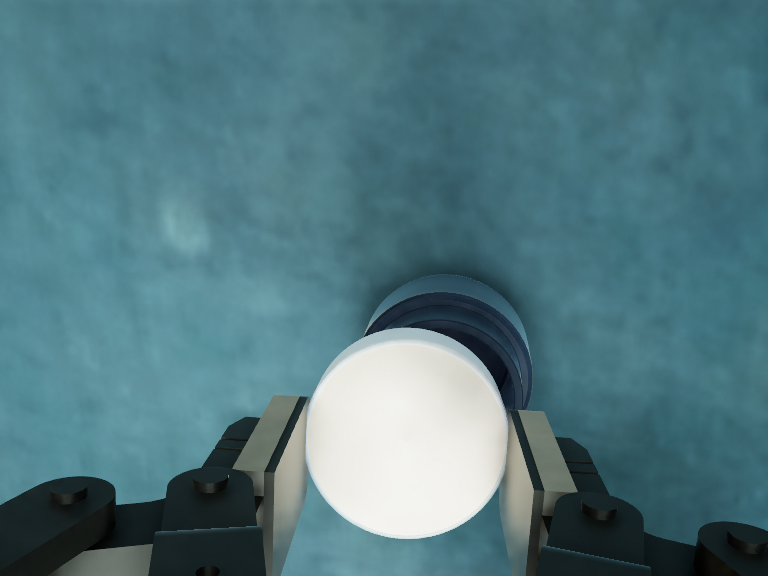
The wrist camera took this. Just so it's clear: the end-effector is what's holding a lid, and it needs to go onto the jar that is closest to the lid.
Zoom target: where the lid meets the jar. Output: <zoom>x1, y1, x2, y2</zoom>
<zoom>150, 136, 590, 576</zoom>
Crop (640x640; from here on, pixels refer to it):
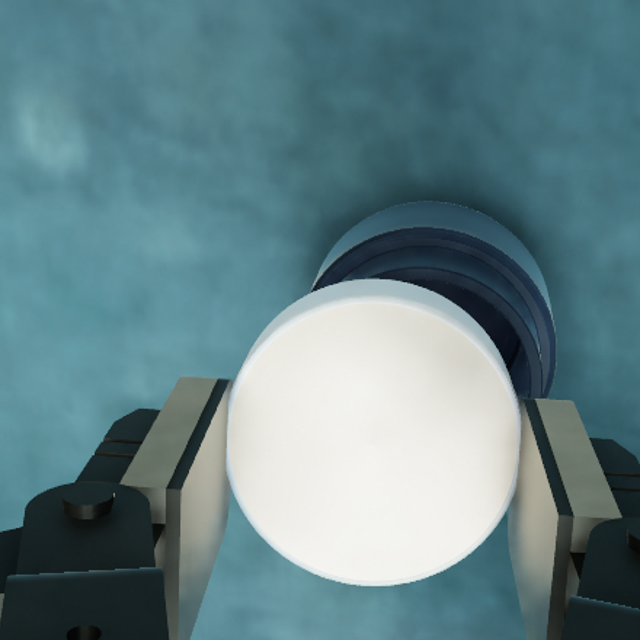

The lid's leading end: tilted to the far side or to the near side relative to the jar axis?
Far side

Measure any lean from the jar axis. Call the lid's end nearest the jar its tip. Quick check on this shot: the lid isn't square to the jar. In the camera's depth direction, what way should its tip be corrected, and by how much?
Toward the camera, 7.6°

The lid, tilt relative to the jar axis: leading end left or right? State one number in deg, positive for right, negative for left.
-2.7

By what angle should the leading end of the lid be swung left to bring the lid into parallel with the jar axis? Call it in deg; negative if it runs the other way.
-2.7

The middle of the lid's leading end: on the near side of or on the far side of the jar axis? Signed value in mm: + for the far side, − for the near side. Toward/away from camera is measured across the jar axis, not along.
2.1

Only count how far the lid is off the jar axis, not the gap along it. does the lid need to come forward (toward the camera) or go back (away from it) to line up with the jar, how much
forward, 2.1 mm
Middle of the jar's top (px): (421, 381)
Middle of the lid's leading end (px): (374, 416)
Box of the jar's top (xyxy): [303, 266, 543, 490]
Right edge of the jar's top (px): (542, 402)
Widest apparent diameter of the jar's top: 241 px
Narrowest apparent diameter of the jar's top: 221 px
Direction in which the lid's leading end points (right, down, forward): [0.05, -0.14, 0.99]
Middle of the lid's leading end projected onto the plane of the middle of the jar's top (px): (380, 387)
